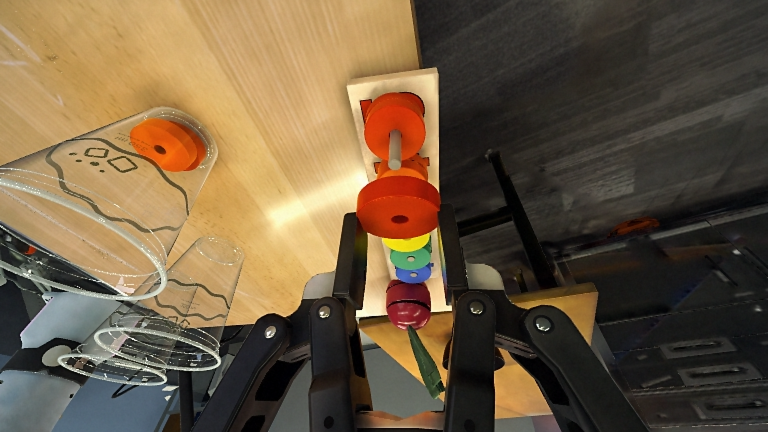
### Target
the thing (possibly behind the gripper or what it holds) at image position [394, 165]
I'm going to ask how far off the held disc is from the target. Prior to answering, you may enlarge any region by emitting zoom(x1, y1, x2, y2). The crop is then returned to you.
zoom(340, 130, 480, 270)
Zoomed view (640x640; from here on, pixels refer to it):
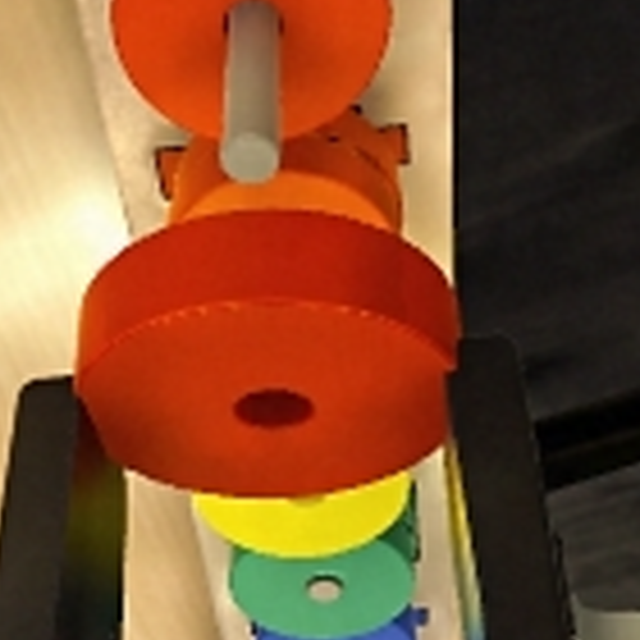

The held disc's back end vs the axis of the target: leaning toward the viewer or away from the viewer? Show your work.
If it were straight, the held disc would be seen about 42° from end-on
It's seen about 56° from end-on
Its back end leans 56 - 42 = 14° away from the viewer, so its leading end points toward the viewer
Final answer: Away

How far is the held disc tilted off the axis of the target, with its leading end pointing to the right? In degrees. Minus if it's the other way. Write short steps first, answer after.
Leading end at (267, 324)
10 mm back along its center line: (268, 413)
If it were straight, that would be at (266, 396)
The difference has a component of 2.6 px to the right
At about 10.74 px/mm, that's 2.6 / 10.74 = 0.2 mm
Its back end leans asin(0.2 / 10) = 1° that way, so its leading end points to the left
Final answer: -1
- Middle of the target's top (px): (250, 161)
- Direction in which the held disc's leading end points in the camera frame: [0.02, -0.86, 0.51]

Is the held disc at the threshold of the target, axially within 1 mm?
No
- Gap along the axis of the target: 27.8 mm
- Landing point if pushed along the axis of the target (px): (269, 161)
